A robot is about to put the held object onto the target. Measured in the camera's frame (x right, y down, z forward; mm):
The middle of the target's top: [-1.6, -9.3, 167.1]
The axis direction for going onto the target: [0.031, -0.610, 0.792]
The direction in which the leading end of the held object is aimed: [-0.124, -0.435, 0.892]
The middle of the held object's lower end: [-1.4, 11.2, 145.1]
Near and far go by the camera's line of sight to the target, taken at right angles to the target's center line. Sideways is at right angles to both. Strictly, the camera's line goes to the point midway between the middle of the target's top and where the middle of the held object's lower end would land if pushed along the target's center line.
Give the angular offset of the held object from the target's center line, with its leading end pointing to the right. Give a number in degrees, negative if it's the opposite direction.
-8
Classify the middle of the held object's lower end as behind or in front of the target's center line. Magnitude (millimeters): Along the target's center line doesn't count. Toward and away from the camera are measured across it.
3 mm behind
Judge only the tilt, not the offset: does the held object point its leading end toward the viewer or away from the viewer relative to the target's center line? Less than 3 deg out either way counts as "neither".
away
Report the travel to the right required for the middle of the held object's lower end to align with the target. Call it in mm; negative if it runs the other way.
-1
